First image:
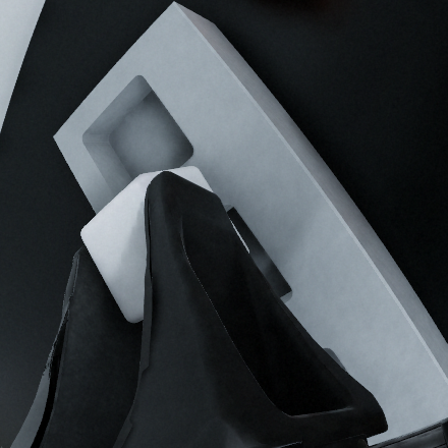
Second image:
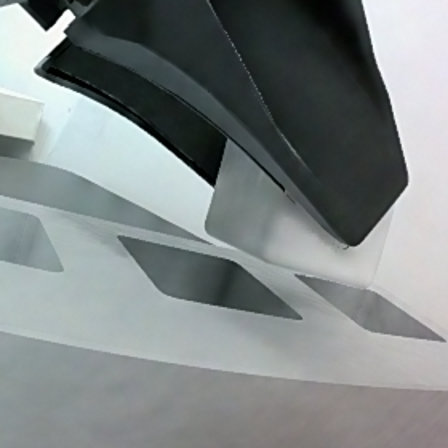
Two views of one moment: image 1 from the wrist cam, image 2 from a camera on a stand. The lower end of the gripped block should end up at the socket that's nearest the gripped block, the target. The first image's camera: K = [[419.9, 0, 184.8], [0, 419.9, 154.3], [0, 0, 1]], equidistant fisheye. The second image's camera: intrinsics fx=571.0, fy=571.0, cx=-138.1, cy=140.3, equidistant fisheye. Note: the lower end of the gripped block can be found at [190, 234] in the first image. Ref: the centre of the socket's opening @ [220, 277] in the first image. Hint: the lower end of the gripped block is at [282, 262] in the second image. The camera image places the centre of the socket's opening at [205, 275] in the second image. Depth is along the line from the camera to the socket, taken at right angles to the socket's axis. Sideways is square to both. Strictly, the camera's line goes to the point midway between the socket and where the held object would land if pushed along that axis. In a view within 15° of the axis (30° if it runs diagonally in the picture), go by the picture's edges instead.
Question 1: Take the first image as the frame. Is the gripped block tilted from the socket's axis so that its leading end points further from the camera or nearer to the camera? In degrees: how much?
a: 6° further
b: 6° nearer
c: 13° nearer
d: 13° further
b
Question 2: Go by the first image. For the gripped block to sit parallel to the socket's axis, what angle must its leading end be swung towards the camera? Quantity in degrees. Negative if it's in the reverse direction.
-6
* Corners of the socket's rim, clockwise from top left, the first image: [153, 259], [230, 200], [296, 296], [209, 345]
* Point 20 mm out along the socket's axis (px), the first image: [191, 296]
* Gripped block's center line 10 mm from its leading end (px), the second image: [295, 219]
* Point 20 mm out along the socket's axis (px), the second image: [234, 189]
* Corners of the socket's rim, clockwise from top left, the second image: [112, 233], [234, 260], [308, 322], [162, 295]
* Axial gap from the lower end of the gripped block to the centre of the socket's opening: 7.5 mm
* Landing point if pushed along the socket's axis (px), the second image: [270, 293]
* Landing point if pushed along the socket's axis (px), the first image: [201, 230]
